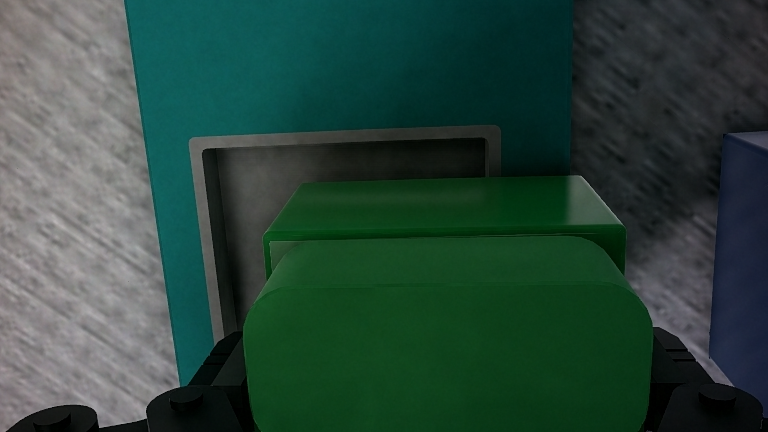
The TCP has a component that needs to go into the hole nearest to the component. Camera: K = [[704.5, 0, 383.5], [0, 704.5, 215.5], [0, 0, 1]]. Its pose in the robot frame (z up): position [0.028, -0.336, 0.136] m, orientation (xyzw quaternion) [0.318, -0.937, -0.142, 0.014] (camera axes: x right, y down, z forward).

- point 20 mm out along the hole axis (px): [341, 312]
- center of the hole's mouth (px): [351, 278]
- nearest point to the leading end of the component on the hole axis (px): [350, 281]
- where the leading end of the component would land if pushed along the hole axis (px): [441, 307]
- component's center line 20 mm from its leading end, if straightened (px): [443, 350]
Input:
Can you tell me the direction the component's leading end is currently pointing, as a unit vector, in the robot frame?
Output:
[0.00, 0.00, -1.00]
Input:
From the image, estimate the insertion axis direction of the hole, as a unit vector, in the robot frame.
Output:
[0.00, 0.00, -1.00]
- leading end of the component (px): [442, 310]
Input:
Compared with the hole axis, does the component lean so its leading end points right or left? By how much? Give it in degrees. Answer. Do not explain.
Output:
0°
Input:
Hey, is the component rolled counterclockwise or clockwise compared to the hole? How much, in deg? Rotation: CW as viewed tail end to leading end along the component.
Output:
1° clockwise
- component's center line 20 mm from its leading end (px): [443, 350]
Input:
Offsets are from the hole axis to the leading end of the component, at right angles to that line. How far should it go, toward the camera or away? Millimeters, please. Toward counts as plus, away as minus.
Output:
+5 mm
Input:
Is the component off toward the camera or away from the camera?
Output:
away from the camera
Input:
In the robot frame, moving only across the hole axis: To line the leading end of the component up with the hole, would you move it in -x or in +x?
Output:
+x
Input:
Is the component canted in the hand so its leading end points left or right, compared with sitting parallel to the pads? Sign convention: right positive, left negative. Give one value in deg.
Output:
0
